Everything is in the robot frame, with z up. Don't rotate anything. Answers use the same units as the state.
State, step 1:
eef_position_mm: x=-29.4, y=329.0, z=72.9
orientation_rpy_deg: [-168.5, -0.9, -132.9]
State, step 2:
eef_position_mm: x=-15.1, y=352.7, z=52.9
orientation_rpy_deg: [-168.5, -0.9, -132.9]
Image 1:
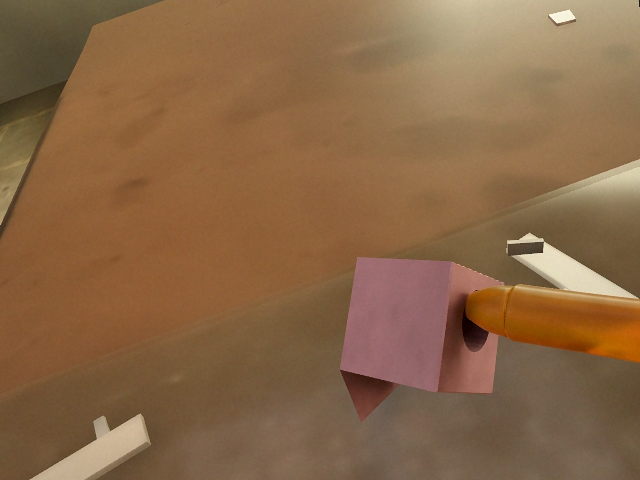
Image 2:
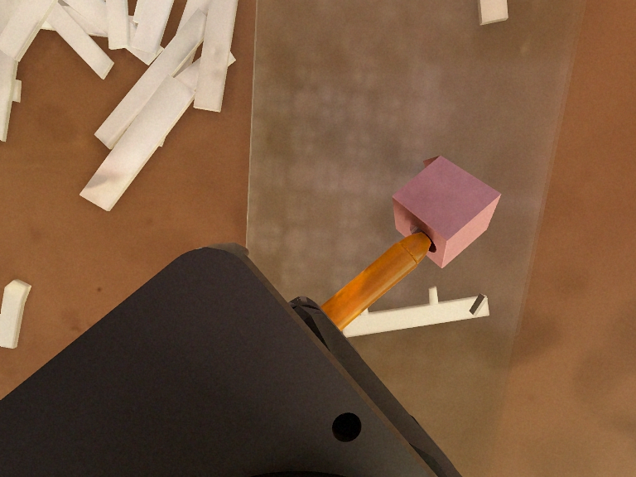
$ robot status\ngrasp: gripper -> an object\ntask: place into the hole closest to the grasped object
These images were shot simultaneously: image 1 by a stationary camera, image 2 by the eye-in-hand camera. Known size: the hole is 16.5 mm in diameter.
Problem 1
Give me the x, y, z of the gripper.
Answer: x=-15.1, y=352.7, z=52.9

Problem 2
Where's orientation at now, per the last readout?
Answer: [-168.5, -0.9, -132.9]

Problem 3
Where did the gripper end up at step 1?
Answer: x=-29.4, y=329.0, z=72.9
